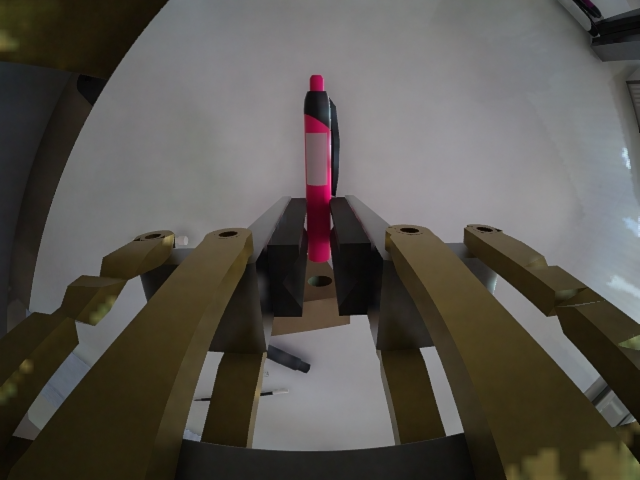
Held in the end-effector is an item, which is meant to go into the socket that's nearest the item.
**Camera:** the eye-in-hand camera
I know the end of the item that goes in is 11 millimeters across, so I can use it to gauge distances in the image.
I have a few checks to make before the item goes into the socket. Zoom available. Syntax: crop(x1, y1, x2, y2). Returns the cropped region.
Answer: crop(240, 170, 410, 340)
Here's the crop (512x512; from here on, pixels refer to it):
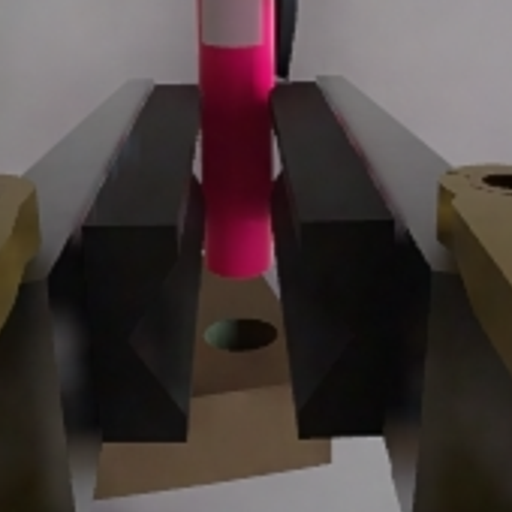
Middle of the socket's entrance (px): (241,334)
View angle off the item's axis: 61 degrees

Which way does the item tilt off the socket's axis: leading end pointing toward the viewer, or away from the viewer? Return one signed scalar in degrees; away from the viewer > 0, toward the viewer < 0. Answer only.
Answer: 6

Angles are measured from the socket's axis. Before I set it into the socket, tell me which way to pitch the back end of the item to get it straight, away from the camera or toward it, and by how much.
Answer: Away from the camera by 6°
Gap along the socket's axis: 14 mm

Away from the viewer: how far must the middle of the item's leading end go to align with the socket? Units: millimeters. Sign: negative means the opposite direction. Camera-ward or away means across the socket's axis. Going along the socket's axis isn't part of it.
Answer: 2
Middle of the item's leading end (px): (238,261)
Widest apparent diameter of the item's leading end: 68 px
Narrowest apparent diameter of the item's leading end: 32 px
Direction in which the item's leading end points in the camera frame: [0.01, 0.90, 0.43]
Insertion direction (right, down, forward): [0.03, 0.95, 0.32]
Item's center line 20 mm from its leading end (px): (236,146)
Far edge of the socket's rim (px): (240,318)

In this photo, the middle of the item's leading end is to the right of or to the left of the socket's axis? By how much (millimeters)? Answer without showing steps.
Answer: 0 mm

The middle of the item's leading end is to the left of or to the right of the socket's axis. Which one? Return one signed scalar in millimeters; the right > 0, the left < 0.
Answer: 0
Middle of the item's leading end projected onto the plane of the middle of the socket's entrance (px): (241,338)
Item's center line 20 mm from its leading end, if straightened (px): (234,141)
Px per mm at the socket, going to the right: 5.9
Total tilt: 7 degrees
